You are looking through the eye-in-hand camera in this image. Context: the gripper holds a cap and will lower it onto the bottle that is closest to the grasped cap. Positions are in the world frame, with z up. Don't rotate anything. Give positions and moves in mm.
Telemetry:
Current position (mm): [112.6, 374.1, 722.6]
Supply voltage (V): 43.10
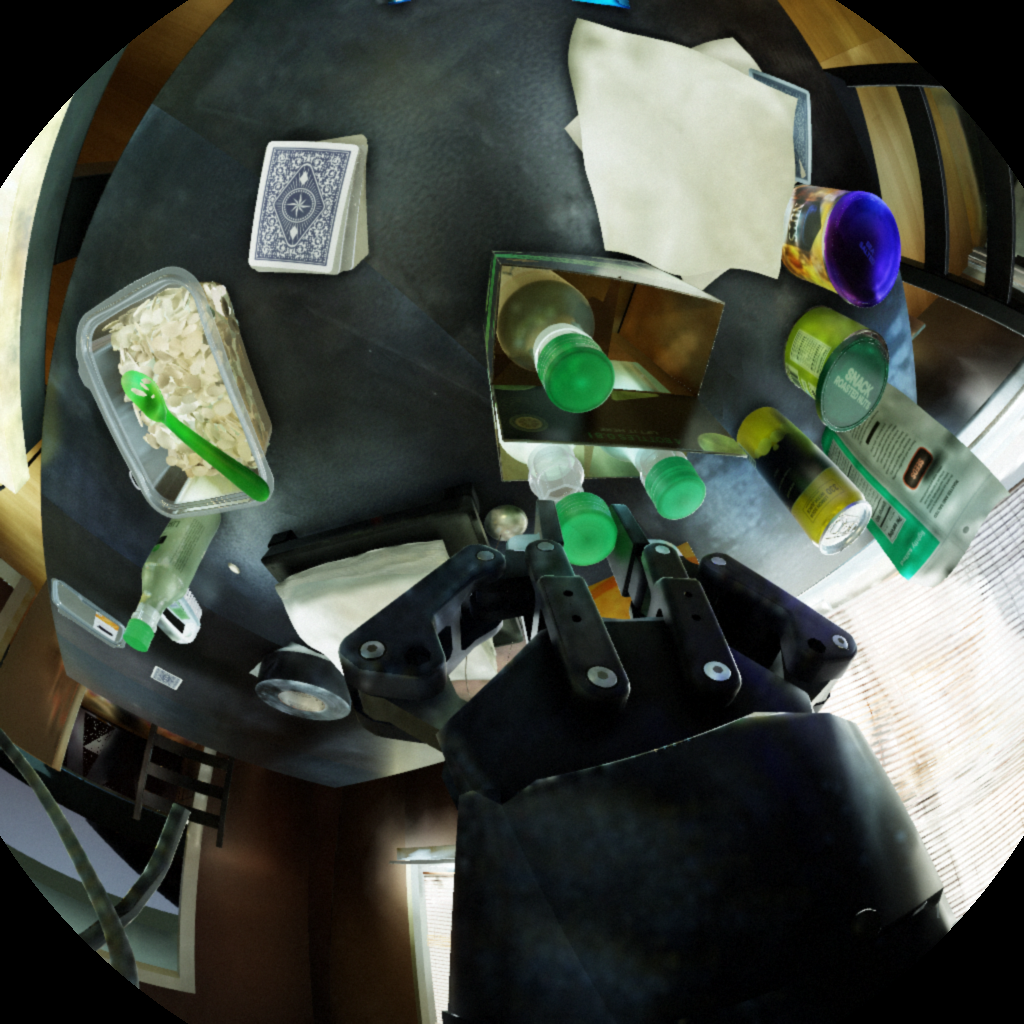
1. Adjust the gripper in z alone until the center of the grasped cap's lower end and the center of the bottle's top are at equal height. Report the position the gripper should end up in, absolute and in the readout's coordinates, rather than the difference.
[112.6, 374.1, 716.7]

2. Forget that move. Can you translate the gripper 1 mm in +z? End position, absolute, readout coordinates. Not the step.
[112.6, 374.1, 723.6]
